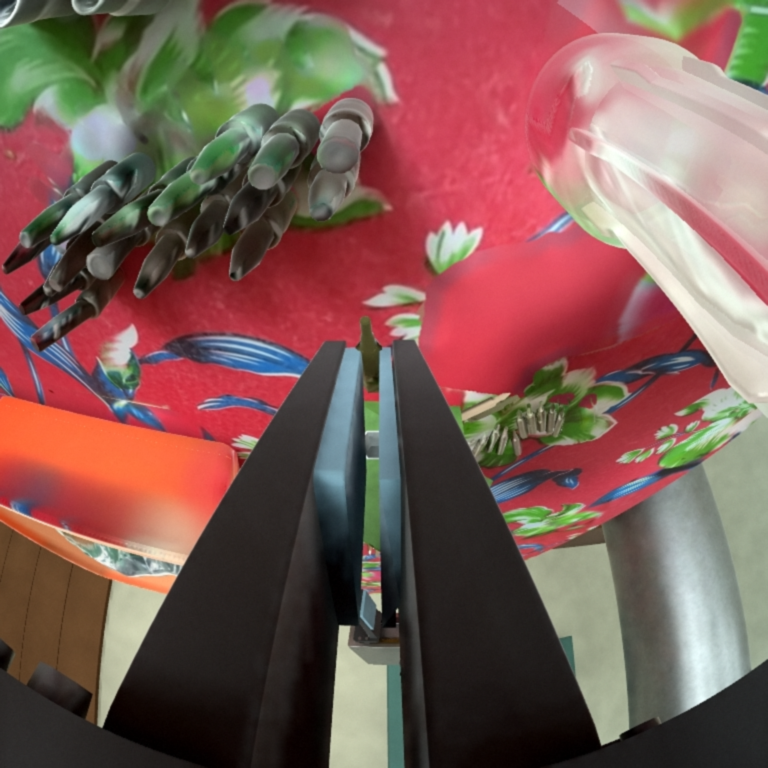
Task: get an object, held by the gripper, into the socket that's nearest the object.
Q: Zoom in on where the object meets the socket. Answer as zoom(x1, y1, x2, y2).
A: zoom(220, 270, 460, 510)
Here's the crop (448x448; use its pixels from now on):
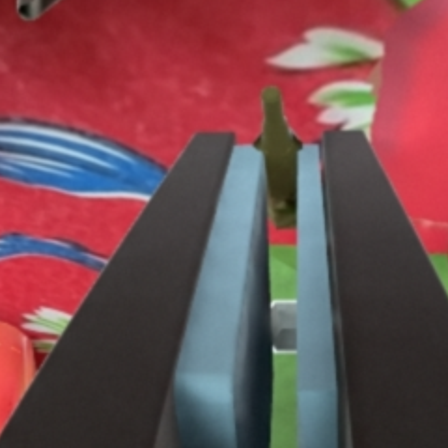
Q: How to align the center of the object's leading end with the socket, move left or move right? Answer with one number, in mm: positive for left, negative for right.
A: 1.7
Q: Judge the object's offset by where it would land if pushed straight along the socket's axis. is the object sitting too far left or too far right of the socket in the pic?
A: too far right
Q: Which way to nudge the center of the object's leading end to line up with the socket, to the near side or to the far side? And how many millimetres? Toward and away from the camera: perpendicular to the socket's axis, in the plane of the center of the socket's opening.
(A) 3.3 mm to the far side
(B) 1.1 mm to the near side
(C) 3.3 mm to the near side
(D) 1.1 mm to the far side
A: C
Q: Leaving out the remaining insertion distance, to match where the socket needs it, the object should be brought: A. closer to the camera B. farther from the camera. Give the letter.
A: A
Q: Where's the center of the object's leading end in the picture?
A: (287, 216)
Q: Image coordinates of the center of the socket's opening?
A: (292, 326)
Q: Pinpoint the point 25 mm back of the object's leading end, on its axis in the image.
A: (270, 92)
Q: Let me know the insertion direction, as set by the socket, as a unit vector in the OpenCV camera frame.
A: [0.04, 0.43, 0.90]
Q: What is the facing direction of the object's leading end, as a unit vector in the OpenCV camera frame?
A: [0.03, 0.42, 0.90]
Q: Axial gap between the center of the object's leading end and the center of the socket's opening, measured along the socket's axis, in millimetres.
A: 33.5 mm
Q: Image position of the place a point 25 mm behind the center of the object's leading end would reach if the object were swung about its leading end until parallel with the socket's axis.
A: (269, 90)
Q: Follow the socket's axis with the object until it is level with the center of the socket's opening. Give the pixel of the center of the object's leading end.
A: (299, 305)
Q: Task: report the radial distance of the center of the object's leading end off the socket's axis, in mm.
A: 3.7 mm
